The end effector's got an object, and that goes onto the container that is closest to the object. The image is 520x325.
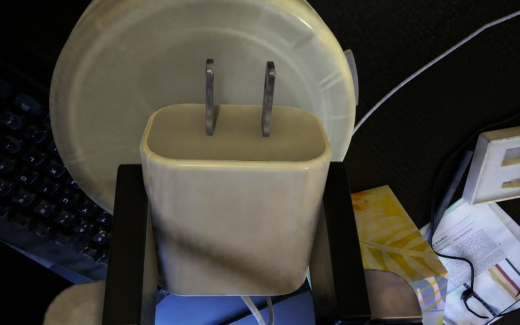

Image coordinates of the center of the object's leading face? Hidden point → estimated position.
[234, 169]
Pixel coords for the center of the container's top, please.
[213, 136]
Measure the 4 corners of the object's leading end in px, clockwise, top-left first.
[171, 100], [301, 105], [284, 224], [178, 223]
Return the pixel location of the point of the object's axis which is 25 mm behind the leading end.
[235, 231]
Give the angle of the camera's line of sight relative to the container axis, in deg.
31.1 degrees
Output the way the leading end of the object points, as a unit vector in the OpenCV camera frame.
[-0.06, -0.56, 0.82]
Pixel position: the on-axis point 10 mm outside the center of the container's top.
[214, 152]
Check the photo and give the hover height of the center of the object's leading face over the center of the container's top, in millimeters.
28 mm
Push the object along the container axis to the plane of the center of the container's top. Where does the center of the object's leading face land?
[226, 122]
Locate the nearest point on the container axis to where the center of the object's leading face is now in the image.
[218, 185]
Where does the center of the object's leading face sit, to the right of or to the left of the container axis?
right
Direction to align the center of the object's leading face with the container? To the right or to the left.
left
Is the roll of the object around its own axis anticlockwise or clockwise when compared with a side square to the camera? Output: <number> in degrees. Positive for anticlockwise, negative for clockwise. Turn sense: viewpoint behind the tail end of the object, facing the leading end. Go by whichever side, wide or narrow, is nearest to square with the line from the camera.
-2.7
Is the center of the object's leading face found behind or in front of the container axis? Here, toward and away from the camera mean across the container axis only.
in front
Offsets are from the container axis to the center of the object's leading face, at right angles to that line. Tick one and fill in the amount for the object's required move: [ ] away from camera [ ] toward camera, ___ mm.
Away from camera, 5 mm
